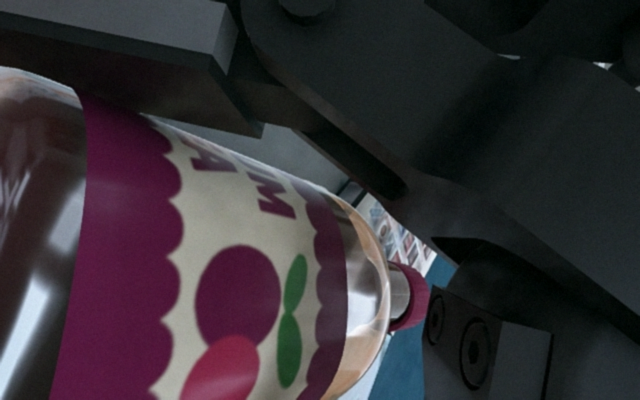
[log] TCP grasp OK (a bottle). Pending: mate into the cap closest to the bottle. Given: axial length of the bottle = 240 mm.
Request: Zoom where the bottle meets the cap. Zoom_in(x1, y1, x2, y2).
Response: zoom_in(210, 100, 510, 400)
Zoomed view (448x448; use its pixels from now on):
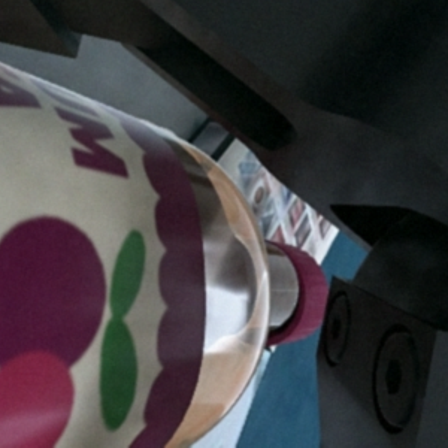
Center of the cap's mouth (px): (256, 291)
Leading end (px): (256, 284)
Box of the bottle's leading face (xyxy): [218, 240, 298, 331]
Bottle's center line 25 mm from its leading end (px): (212, 285)
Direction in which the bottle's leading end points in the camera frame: [0.59, 0.21, 0.78]
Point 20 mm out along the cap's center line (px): (220, 291)
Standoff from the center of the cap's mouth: 4.1 mm
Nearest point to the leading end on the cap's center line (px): (249, 291)
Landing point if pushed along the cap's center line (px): (263, 284)
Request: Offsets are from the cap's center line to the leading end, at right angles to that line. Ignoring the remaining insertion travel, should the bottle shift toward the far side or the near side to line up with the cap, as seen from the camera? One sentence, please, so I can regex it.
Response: It should shift toward the far side.
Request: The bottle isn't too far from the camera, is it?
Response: No, it isn't.
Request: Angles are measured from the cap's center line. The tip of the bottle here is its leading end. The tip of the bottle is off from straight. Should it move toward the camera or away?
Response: toward
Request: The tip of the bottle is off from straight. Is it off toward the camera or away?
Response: away
